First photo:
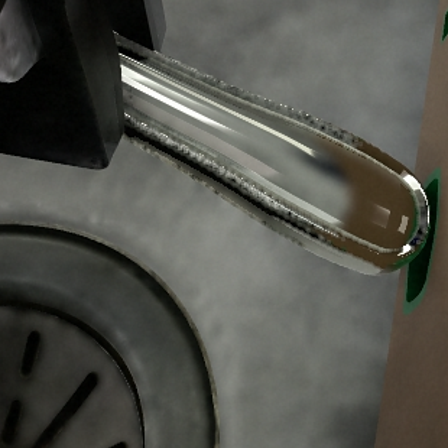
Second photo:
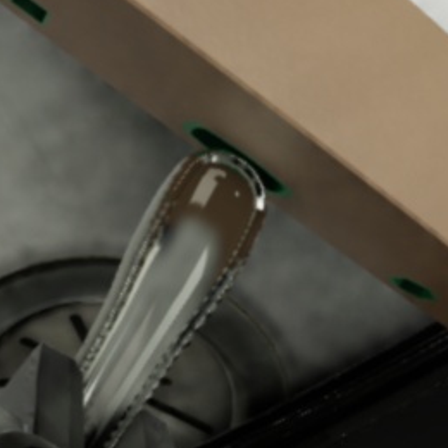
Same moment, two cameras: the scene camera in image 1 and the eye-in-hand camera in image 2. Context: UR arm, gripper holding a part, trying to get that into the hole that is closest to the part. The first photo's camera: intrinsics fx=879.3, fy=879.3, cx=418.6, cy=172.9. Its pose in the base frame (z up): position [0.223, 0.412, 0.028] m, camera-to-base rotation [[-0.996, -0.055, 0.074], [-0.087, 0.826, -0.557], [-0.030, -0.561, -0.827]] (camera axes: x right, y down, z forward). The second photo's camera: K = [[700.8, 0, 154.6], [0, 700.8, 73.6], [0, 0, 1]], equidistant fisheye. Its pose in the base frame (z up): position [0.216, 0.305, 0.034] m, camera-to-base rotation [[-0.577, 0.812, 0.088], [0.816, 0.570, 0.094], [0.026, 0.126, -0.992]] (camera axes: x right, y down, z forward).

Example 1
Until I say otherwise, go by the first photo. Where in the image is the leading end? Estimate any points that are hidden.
(420, 236)

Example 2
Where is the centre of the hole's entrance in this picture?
(422, 238)

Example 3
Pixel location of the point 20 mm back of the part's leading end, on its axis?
(317, 184)

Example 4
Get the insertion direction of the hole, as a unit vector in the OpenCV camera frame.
[0.91, 0.31, 0.27]

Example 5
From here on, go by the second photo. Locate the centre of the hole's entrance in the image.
(238, 161)

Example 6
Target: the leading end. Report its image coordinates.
(238, 163)

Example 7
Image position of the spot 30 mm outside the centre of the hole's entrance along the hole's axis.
(156, 292)

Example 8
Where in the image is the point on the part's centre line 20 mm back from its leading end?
(190, 246)

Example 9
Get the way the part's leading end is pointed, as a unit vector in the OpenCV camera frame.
[0.48, -0.68, 0.55]

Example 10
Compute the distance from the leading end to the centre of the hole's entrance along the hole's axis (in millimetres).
0.6

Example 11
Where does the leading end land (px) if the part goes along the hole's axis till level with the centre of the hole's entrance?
(239, 161)

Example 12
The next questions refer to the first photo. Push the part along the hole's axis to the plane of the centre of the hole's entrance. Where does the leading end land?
(423, 237)

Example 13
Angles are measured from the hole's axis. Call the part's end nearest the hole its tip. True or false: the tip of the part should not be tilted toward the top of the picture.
False

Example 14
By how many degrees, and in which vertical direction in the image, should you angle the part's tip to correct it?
9° up

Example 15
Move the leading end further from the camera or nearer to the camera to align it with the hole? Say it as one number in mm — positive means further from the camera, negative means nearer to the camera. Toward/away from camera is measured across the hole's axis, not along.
0.6

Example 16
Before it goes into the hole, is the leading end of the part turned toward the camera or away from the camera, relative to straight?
away

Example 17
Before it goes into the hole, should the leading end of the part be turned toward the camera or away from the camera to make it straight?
toward

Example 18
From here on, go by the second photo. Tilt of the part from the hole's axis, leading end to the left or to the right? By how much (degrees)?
2° left

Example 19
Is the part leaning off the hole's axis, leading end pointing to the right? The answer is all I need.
No

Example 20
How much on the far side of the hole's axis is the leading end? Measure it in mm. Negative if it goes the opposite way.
-0.6
